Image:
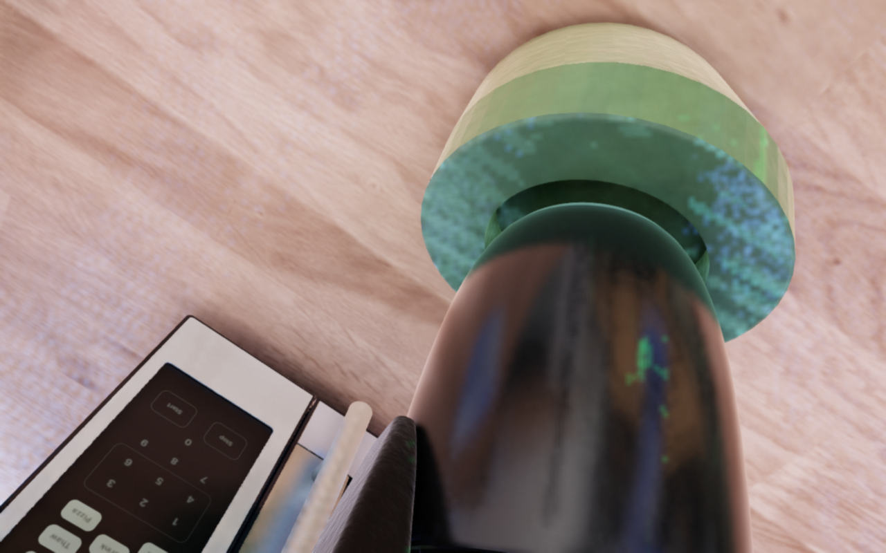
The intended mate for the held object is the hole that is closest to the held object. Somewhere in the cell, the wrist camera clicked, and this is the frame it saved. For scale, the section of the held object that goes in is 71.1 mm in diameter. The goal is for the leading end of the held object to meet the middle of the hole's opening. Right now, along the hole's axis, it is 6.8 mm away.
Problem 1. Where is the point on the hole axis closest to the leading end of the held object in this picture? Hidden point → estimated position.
(587, 277)

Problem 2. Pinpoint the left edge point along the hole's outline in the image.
(484, 240)

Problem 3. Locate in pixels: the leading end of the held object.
(587, 265)

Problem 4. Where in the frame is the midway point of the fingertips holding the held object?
(413, 448)

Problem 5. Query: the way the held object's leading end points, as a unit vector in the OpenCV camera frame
[0.22, -0.78, 0.59]

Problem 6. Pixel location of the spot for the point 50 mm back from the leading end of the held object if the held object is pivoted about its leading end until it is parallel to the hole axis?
(557, 405)

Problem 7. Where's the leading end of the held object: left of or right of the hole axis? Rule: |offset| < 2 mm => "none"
none

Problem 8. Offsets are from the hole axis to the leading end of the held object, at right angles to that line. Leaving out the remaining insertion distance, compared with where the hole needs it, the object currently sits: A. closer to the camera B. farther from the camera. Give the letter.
A

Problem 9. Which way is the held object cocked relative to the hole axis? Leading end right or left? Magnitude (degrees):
Left, 4°

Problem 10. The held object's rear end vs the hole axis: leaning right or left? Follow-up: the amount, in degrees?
Right, 4°

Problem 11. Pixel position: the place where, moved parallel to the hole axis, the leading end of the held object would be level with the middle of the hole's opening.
(590, 249)

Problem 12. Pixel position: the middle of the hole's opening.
(590, 261)

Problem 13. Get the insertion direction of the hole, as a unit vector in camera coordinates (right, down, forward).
[0.29, -0.77, 0.57]
